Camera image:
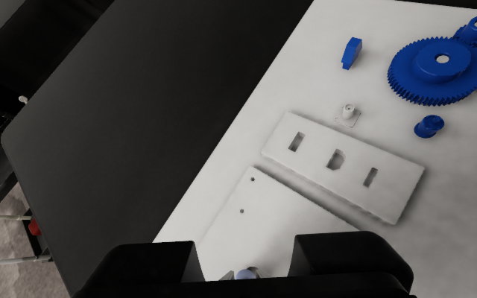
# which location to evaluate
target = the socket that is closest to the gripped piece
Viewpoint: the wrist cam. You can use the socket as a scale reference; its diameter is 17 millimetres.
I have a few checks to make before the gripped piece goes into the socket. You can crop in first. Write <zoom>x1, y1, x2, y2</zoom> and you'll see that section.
<zoom>220, 198, 320, 298</zoom>
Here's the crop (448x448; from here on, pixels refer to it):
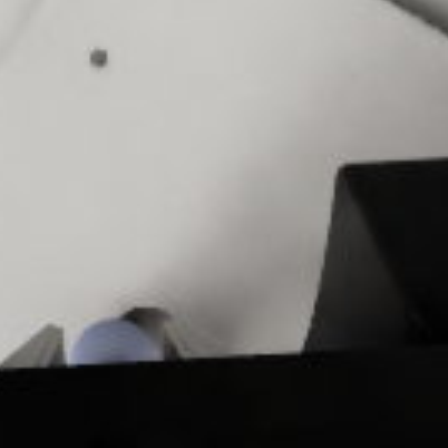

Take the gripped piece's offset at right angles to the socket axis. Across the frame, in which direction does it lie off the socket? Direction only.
left

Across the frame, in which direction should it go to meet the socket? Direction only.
right

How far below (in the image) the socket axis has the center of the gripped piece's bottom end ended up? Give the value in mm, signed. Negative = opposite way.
1

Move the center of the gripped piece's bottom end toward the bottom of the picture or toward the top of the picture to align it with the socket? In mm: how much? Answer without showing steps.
Up, 1 mm

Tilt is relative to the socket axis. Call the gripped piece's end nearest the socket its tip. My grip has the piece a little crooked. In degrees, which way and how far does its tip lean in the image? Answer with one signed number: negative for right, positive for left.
18°

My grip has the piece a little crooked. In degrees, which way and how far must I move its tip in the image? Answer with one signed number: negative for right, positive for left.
-18°

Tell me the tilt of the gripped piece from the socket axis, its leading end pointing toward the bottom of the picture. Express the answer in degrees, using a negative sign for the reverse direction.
0

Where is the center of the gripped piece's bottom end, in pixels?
(114, 370)

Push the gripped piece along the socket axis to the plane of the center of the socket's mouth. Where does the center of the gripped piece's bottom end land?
(121, 364)
